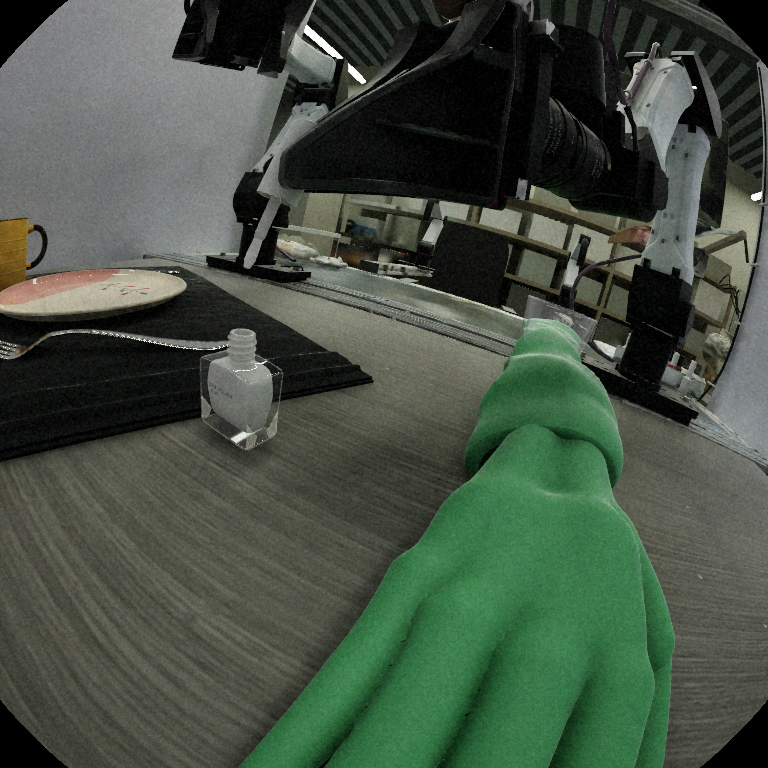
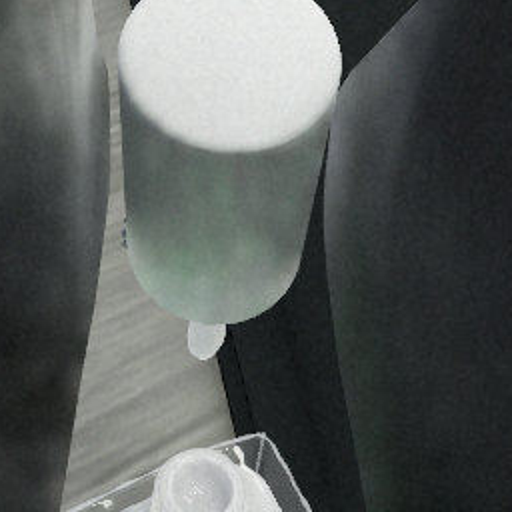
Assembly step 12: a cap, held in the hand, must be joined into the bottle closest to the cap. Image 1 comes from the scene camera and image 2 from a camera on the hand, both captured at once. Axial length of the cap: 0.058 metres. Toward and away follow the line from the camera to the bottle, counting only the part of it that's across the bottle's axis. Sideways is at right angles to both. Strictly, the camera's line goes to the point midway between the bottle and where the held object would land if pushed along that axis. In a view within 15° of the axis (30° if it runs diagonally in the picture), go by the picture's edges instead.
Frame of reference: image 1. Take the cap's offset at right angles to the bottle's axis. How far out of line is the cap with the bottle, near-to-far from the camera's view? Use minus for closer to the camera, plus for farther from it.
-2 mm
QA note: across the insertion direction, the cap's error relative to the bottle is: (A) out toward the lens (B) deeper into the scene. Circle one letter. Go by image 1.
A
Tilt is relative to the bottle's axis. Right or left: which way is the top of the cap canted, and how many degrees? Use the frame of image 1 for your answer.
Right, 14 degrees
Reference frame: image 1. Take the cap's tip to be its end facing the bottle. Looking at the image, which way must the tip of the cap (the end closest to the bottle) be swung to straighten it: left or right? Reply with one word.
right
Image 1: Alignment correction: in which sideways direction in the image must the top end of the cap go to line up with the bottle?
Left
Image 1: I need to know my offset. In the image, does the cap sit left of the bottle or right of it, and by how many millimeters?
Left of it, 1 mm
